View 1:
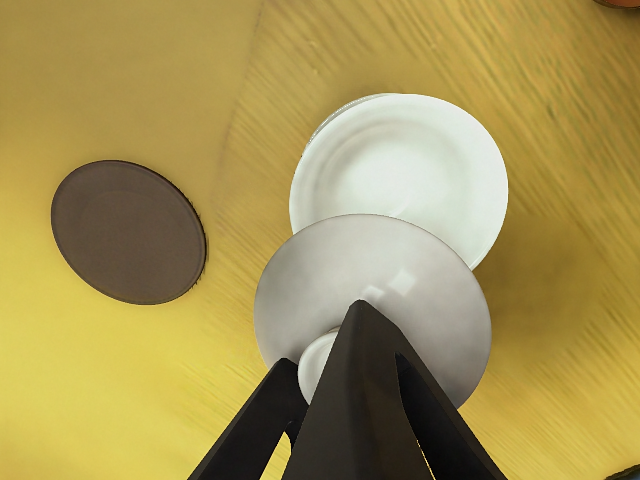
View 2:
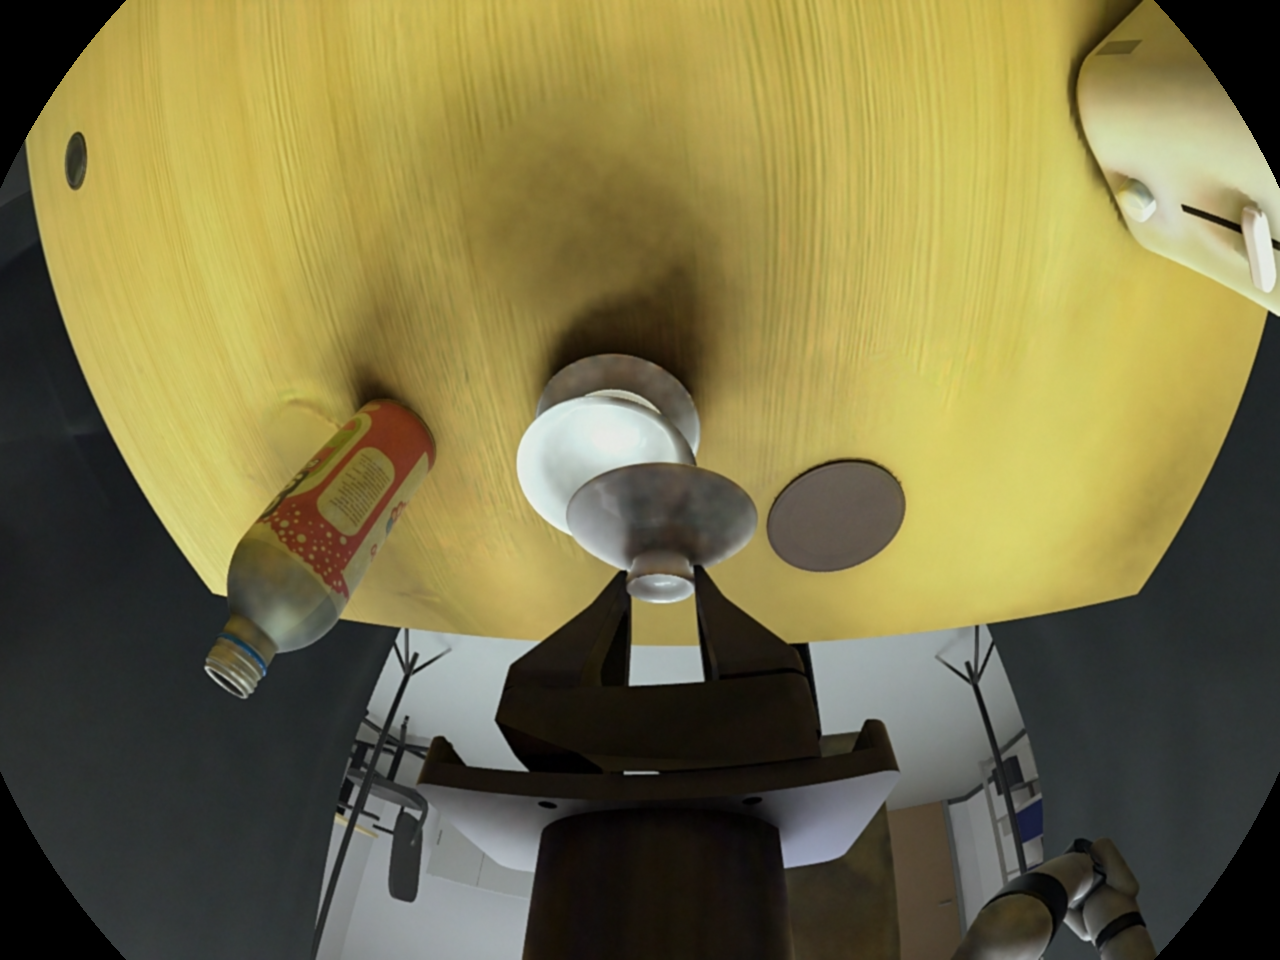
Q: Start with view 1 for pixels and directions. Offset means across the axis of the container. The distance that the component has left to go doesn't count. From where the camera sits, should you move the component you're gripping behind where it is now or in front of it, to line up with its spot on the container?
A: In front
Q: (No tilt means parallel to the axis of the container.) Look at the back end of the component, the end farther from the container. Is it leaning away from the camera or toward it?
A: Toward it
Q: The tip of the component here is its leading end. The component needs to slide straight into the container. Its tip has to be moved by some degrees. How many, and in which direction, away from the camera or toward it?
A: 13 degrees, toward the camera.
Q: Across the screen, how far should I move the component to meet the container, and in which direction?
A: 22 mm to the right
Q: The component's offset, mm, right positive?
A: -22 mm
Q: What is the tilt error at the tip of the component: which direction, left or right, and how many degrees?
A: Right, 7°
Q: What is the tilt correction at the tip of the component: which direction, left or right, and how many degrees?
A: Left, 7°
